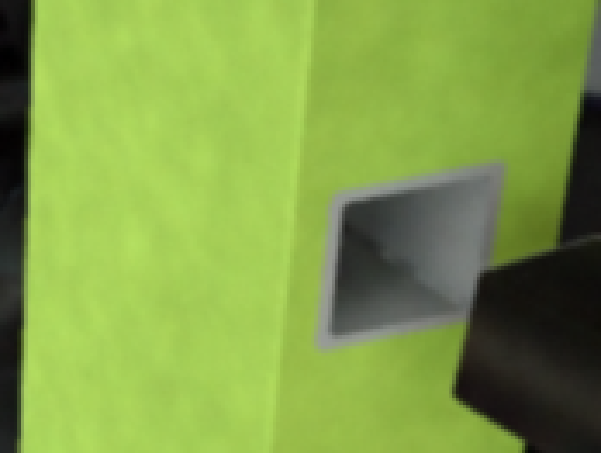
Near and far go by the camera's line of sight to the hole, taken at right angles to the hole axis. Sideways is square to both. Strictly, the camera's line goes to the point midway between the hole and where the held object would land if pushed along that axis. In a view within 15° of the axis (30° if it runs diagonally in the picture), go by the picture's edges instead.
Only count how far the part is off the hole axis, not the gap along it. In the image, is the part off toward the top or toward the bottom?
Top

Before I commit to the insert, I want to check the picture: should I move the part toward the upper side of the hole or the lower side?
Move it toward the lower side in the picture.

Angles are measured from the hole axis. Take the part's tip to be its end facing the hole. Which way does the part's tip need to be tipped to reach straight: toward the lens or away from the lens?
Away from the lens, by 10°.

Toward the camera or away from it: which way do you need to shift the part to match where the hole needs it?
Away

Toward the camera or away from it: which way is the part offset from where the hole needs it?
Toward
